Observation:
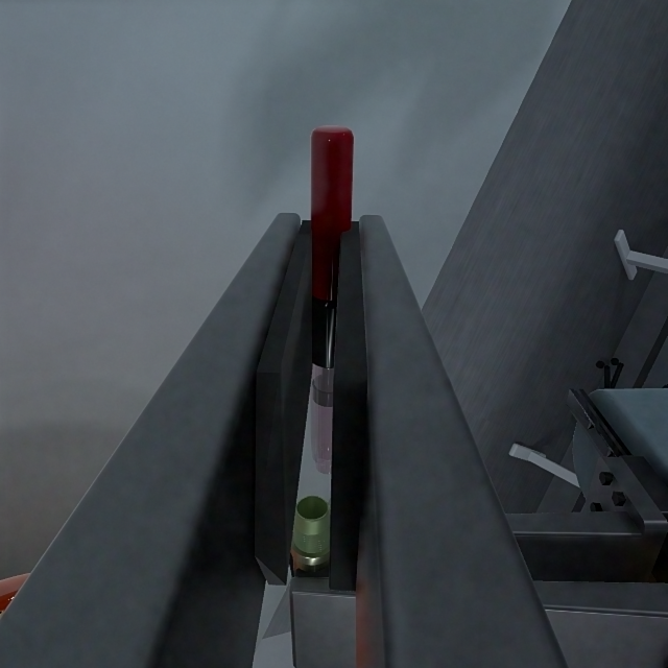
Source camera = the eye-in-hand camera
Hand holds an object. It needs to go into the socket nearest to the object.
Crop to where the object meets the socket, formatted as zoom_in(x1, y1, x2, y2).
zoom_in(210, 330, 420, 540)
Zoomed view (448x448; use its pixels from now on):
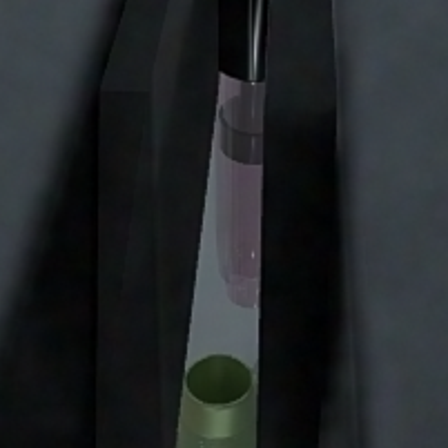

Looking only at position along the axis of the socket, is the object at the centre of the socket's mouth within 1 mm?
no

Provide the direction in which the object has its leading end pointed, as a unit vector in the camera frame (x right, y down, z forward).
[-0.02, 0.84, 0.54]

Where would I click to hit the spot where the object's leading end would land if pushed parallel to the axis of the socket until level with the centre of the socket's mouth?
[250, 382]

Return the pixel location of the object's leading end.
[251, 288]

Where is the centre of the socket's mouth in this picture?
[218, 379]

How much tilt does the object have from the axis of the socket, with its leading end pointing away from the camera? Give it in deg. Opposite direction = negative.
6.0

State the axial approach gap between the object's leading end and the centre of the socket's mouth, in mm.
13.2 mm

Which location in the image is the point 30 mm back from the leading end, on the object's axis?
[254, 52]
